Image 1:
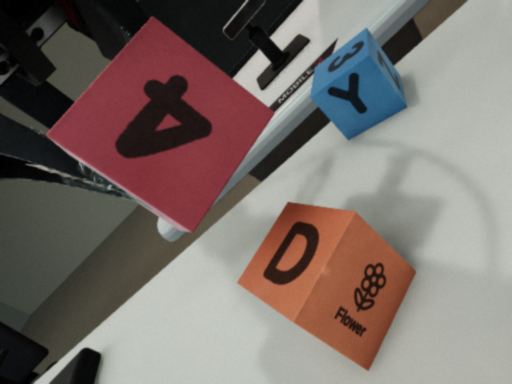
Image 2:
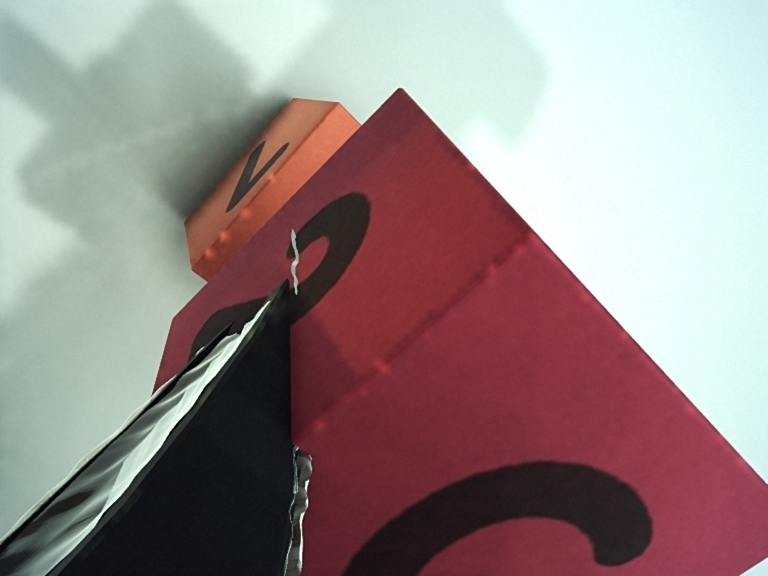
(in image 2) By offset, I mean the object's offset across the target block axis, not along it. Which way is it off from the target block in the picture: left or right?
Left
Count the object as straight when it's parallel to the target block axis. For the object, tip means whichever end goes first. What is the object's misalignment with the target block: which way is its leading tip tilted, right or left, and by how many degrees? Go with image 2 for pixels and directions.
Right, 10 degrees
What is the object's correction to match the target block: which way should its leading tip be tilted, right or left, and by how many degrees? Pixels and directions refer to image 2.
Left, 10 degrees
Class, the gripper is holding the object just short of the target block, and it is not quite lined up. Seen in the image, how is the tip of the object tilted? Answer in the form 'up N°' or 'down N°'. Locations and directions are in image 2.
up 11°
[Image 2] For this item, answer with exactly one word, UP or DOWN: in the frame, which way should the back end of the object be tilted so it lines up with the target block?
UP
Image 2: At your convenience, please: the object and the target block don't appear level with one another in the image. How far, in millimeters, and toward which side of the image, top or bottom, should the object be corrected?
Toward the bottom, 3.8 mm
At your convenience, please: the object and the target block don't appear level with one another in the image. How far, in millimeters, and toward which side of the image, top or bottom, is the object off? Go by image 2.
Toward the top, 3.8 mm
